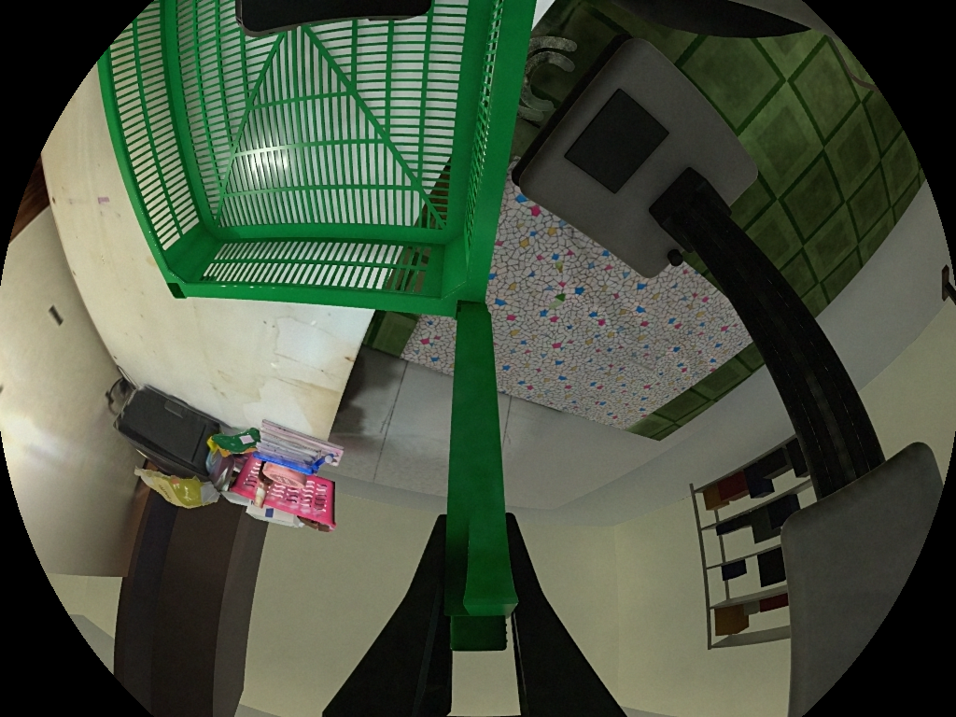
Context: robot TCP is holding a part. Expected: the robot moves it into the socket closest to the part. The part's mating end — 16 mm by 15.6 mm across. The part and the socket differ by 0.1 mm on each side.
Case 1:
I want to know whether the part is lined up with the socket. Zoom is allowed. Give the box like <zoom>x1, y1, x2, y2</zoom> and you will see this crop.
<zoom>390, 280, 520, 410</zoom>
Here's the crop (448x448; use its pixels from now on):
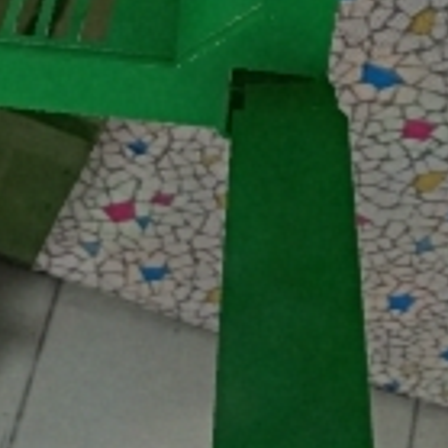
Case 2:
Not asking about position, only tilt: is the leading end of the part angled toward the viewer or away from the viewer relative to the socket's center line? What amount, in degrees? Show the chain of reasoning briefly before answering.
Leading end at (291, 119)
50 mm back along its center line: (294, 313)
If it were straight, that would be at (273, 350)
The difference has a component of 35.1 px toward the viewer
At about 4.1 px/mm, that's 35.1 / 4.1 = 8.6 mm
Its back end leans asin(8.6 / 50) = 10° that way, so its leading end points away from the viewer
Answer: Away, 10°
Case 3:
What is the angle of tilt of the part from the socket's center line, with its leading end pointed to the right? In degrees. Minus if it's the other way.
-3
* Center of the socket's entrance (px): (271, 106)
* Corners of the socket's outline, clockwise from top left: (229, 67), (321, 77), (310, 143), (223, 133)
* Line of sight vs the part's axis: 33°
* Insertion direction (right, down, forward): [0.05, -0.77, 0.64]
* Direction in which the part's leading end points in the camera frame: [-0.01, -0.65, 0.76]
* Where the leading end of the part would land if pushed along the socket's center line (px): (292, 108)
